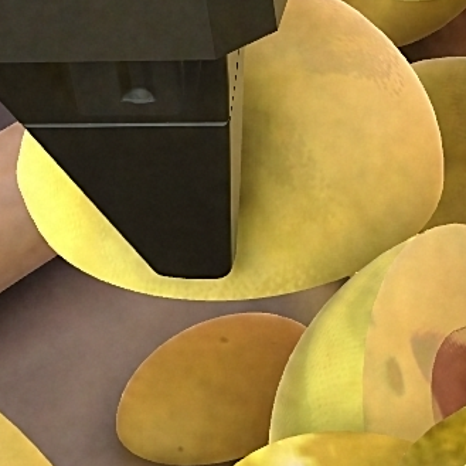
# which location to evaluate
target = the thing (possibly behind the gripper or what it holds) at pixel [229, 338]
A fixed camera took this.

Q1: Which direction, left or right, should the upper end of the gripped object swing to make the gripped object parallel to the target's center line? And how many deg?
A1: left, 4°
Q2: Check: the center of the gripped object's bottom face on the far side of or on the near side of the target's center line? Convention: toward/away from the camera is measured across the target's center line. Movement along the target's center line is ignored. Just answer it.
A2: near side
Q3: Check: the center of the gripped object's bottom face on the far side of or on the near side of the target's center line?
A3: near side
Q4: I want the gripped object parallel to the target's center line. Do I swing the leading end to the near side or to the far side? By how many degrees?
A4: near side, 4°
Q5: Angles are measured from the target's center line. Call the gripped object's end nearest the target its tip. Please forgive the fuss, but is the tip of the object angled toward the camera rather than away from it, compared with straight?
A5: No
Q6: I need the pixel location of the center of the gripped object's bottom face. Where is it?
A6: x=234, y=176
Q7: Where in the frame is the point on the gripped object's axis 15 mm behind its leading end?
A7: x=243, y=93
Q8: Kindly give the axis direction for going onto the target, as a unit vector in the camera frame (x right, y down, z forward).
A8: [-0.04, 0.82, 0.57]
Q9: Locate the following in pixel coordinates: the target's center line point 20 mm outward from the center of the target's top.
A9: x=231, y=234
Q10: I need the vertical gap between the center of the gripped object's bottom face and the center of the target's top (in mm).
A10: 32.4 mm
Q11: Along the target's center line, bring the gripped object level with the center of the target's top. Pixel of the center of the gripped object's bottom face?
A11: x=230, y=350
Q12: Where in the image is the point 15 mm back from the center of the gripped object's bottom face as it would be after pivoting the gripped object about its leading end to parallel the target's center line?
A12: x=236, y=90
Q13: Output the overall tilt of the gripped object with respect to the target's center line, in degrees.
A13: 5°
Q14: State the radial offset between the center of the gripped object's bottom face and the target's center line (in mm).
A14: 3.1 mm
